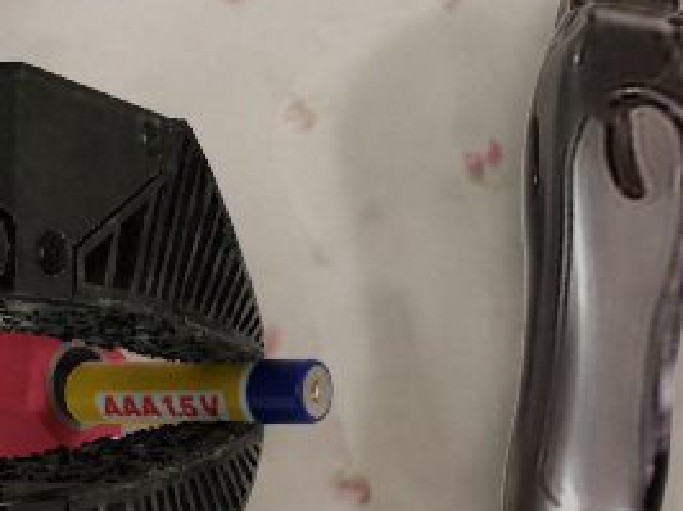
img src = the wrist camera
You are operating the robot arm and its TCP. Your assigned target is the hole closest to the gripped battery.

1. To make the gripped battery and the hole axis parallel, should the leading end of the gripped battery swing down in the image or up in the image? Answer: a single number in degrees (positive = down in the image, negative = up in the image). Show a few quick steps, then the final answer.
Leading end at (84, 392)
30 mm back along its center line: (241, 391)
If it were straight, that would be at (241, 380)
The difference has a component of 11.4 px down in the image
At about 6.35 px/mm, that's 11.4 / 6.35 = 1.8 mm
Its tail end leans asin(1.8 / 30) = 3° that way, so its leading end points up in the image
Final answer: 3

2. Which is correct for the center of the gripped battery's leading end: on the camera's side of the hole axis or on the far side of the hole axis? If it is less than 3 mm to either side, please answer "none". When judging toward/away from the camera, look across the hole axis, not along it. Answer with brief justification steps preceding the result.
Leading end at (84, 392), hole at (81, 384)
Gap along the axis ≈ 3.9 mm
Pushed straight in, it lands at (65, 394)
Its miss has a component of 17.1 px towards the camera
Scale that way ≈ 4.4 px/mm
Offset = 17.1 / 4.4 = 3.9 mm
Final answer: Camera's side

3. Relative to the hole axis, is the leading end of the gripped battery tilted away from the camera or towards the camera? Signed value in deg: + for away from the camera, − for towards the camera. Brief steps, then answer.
If it were straight, the gripped battery would be seen about 49° from end-on
It's seen about 49° from end-on
Its tail end leans 49 - 49 = 0°
Final answer: 0

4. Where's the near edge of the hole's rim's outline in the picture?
(53, 386)

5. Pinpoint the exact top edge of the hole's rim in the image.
(79, 346)

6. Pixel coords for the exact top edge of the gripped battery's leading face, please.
(84, 361)

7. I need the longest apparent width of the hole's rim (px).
76

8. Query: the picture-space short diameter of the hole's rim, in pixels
55

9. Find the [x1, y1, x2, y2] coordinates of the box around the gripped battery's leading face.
[61, 361, 106, 423]

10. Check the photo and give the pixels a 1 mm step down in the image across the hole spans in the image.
5.9

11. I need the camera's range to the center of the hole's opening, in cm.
23.3 cm

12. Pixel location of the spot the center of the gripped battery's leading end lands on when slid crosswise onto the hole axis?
(100, 382)

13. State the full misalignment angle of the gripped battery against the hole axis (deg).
3
